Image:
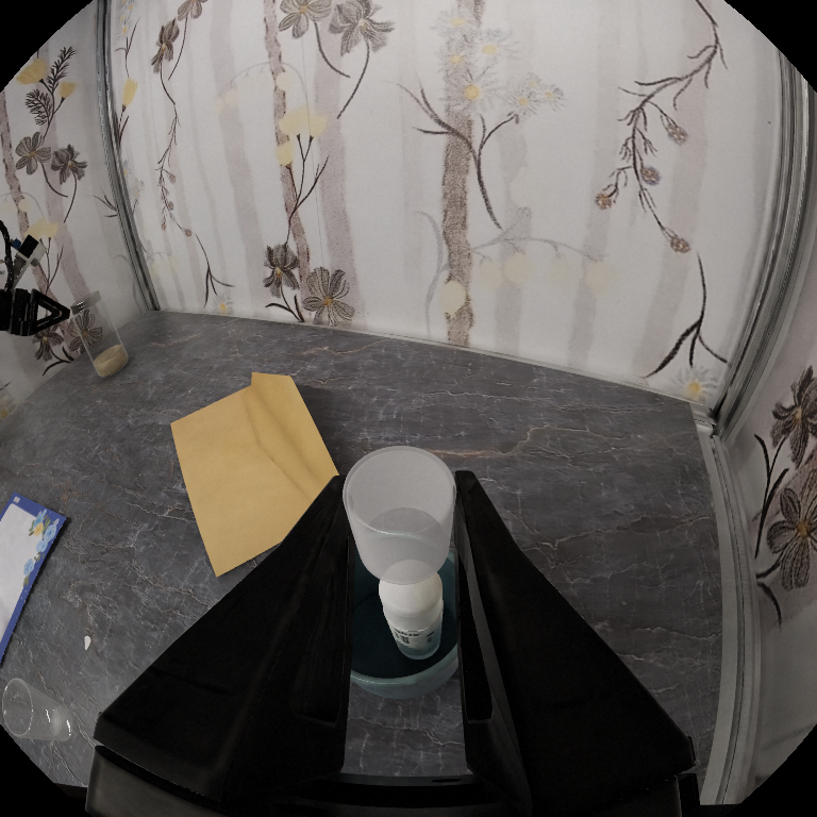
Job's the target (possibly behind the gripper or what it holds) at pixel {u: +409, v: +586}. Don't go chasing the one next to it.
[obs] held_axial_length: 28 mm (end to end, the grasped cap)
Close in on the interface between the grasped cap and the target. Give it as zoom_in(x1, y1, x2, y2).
zoom_in(320, 420, 510, 610)
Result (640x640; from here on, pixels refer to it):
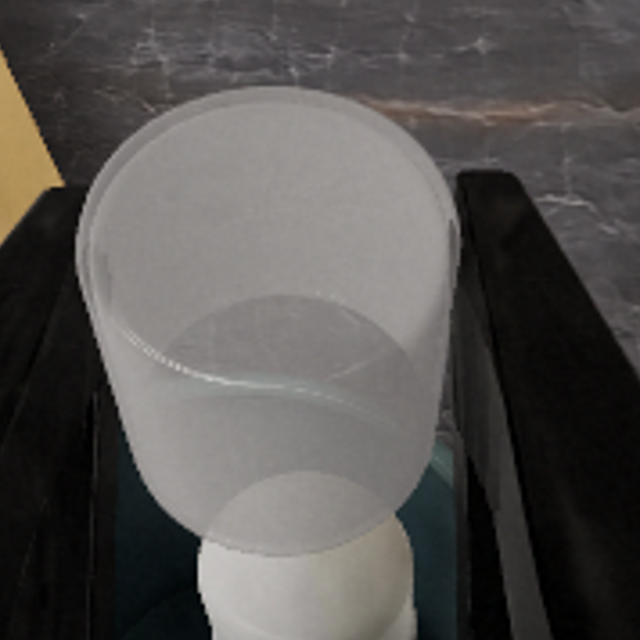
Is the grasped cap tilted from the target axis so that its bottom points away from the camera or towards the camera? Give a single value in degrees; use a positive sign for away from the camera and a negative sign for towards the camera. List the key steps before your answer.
If it were straight, the grasped cap would be seen about 29° from end-on
It's seen about 27° from end-on
Its top leans 29 - 27 = 2° towards the camera, so its bottom points away from the camera
Final answer: 2
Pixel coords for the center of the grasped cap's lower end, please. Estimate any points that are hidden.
(282, 415)
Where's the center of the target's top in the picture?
(300, 562)
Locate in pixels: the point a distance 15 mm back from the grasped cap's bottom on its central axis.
(274, 323)
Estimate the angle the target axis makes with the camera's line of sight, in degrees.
22
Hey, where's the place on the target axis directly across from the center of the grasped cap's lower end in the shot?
(279, 419)
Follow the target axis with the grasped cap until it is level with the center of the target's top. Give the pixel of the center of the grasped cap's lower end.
(302, 559)
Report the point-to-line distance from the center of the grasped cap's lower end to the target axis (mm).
0.5
